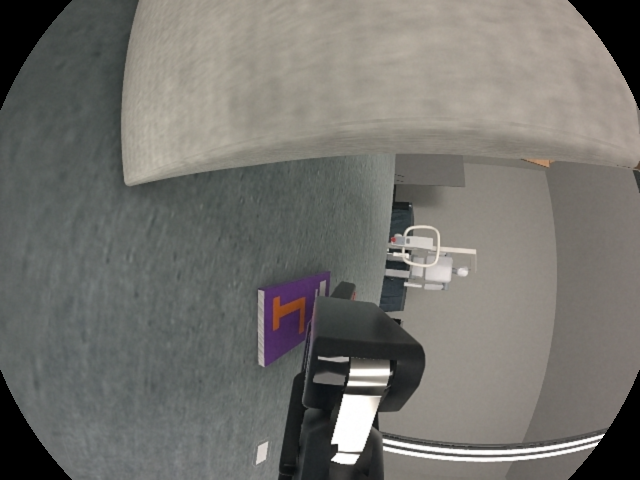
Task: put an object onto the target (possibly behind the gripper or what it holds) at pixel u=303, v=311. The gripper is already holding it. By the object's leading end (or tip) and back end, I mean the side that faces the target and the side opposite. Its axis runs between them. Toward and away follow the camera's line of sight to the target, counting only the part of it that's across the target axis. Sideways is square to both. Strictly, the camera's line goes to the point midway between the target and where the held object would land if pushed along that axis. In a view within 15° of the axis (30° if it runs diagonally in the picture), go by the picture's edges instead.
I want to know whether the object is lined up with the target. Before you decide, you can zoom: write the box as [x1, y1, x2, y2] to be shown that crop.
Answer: [200, 210, 400, 410]
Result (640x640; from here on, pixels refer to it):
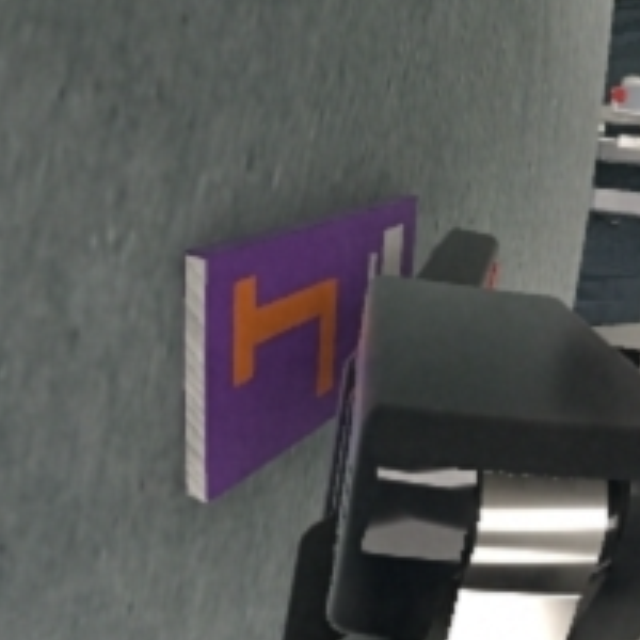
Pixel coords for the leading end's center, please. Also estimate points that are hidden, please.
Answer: [391, 371]
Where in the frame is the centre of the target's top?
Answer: [331, 326]
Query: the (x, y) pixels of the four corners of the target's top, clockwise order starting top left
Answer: [207, 254], [418, 194], [405, 366], [207, 505]
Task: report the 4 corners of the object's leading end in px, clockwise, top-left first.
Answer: [446, 228], [417, 378], [310, 567], [343, 358]
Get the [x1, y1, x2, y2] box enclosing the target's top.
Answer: [207, 194, 418, 505]
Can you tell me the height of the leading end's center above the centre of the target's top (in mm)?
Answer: 18.6 mm
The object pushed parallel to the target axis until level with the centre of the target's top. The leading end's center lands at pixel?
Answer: [332, 357]
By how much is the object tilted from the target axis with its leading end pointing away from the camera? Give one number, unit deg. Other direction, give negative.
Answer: -12.9
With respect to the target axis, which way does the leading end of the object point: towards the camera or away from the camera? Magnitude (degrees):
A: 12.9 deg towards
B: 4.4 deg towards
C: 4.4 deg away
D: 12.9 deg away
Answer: A
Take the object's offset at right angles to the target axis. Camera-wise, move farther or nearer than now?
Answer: Nearer
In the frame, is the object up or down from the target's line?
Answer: It's down from the line in the frame.
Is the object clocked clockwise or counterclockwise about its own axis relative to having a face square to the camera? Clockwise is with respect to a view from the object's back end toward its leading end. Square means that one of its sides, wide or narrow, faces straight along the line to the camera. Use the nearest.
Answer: counterclockwise
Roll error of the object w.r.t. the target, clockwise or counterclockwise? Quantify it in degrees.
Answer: counterclockwise, 2.6 deg
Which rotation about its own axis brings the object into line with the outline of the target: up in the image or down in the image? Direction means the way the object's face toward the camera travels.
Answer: up
